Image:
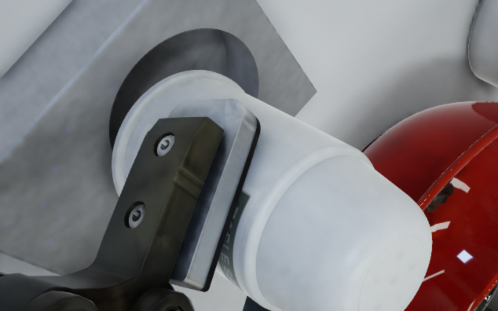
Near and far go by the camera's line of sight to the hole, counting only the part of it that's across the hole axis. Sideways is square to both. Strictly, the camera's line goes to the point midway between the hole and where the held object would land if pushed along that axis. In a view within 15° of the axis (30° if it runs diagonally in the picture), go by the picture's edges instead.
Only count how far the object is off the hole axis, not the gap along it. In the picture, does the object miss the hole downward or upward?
It misses downward in the picture.

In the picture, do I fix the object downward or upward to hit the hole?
Fix it upward in the picture.

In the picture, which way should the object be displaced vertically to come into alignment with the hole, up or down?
Up

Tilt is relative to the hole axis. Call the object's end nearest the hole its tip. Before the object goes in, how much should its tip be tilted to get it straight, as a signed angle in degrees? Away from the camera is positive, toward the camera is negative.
-7°

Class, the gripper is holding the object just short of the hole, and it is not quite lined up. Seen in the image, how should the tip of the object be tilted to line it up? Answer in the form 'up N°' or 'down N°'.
up 7°
